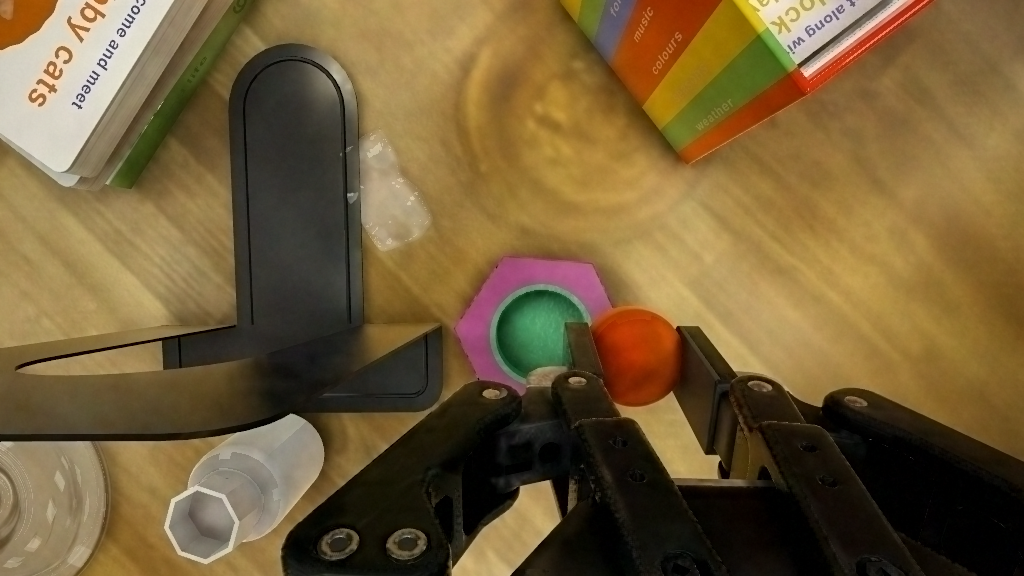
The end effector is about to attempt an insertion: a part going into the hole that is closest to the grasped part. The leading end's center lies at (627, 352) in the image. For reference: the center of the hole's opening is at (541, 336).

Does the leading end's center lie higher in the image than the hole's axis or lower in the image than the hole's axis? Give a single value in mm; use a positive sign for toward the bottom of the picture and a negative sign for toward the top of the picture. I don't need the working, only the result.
0.0

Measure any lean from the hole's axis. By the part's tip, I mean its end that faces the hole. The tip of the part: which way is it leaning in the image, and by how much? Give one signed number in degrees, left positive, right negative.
2.7°

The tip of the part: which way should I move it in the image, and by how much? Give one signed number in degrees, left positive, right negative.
-2.7°

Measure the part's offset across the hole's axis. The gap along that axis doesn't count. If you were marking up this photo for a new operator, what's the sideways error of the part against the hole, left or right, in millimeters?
Right, 26.4 mm

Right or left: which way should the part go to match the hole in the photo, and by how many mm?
Left, 26.4 mm

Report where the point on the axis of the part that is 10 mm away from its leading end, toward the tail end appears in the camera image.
(635, 358)

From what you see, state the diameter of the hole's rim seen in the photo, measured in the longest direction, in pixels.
93 px

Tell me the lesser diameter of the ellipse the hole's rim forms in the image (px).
91 px

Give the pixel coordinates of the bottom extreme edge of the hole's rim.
(541, 381)

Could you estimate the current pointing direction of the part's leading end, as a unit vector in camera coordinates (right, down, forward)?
[-0.02, -0.07, 1.00]

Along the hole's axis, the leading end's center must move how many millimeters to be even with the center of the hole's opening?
Hard to tell from nearly end-on: roughly 18 to 40 mm. A look from the side would help.

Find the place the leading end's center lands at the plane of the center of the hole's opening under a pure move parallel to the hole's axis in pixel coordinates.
(611, 336)
